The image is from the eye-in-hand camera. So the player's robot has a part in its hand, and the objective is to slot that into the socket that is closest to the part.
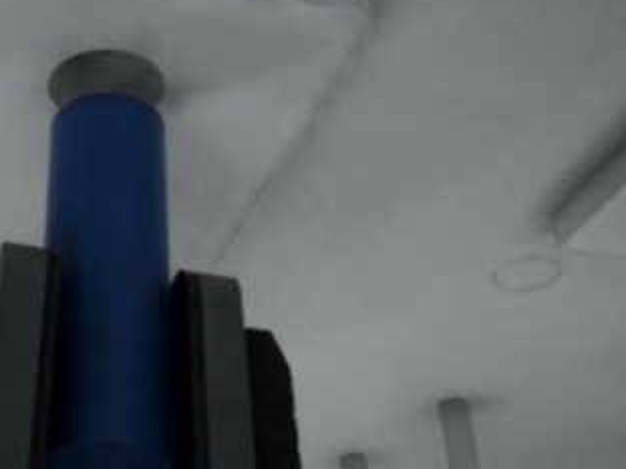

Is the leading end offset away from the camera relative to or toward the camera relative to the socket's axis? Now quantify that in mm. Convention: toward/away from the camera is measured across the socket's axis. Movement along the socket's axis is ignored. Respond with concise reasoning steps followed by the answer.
Leading end at (108, 128), socket at (106, 88)
Gap along the axis ≈ 8.6 mm
Pushed straight in, it lands at (108, 80)
Its miss has a component of 7.6 px toward the camera
Scale that way ≈ 4.35 px/mm
Offset = 7.6 / 4.35 = 1.7 mm
So: toward, 1.7 mm

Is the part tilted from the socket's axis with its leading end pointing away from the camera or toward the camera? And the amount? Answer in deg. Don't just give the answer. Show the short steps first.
If it were straight, the part would be seen about 53° from end-on
It's seen about 49° from end-on
Its rear end leans 53 - 49 = 4° toward the camera, so its leading end points away from the camera
So: away, 4°

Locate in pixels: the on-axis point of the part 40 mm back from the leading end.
(103, 389)

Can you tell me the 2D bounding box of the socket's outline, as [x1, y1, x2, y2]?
[48, 50, 165, 122]

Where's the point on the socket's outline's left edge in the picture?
(48, 88)

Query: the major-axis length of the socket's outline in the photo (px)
116 px

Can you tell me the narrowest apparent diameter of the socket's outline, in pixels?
72 px

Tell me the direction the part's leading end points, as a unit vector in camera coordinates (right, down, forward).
[-0.04, -0.73, 0.68]

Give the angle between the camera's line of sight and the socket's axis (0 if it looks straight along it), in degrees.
51°

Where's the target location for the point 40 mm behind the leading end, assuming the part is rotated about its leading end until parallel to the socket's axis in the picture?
(108, 400)

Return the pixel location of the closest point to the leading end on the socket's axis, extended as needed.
(106, 136)
